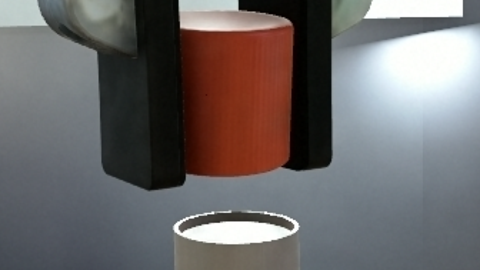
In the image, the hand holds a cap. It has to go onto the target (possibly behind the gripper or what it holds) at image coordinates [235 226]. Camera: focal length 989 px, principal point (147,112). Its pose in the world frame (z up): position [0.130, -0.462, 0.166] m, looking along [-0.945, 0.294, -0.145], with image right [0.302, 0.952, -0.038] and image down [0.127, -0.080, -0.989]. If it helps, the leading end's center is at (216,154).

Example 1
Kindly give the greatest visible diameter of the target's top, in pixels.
126 px
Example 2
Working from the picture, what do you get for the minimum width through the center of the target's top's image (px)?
33 px
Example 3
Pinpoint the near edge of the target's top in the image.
(236,243)
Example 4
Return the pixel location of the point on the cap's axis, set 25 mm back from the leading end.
(220,22)
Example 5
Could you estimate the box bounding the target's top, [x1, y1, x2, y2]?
[173, 210, 299, 243]
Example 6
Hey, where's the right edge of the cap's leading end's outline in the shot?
(289,156)
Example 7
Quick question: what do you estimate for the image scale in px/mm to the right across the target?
5.3
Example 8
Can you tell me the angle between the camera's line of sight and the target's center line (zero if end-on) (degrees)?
75 degrees
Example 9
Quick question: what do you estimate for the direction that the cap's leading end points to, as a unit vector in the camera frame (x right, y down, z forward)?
[-0.01, 0.97, 0.25]
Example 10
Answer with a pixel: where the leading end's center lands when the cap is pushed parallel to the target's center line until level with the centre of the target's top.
(218,228)
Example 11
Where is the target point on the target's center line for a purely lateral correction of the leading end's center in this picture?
(234,152)
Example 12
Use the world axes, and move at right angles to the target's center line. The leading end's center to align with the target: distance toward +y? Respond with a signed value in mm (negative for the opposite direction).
3.6
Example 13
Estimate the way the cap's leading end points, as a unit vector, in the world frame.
[-0.12, -0.01, -0.99]
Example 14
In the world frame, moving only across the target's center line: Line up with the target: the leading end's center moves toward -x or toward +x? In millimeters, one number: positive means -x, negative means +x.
0.2
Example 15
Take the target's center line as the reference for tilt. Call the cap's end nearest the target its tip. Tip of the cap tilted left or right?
Left
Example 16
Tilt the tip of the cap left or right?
Right
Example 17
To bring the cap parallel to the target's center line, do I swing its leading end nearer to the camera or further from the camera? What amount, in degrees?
nearer, 6 degrees
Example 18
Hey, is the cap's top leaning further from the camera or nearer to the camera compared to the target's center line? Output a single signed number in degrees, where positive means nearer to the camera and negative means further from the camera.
6
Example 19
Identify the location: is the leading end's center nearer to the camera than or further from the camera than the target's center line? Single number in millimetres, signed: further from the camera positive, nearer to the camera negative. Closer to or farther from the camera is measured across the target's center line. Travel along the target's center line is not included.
-1.5
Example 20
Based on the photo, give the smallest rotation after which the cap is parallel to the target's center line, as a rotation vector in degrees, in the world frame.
[0, -7, 0]
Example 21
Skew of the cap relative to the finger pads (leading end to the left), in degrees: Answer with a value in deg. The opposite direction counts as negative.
-1
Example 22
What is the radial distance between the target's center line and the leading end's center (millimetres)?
3.6 mm
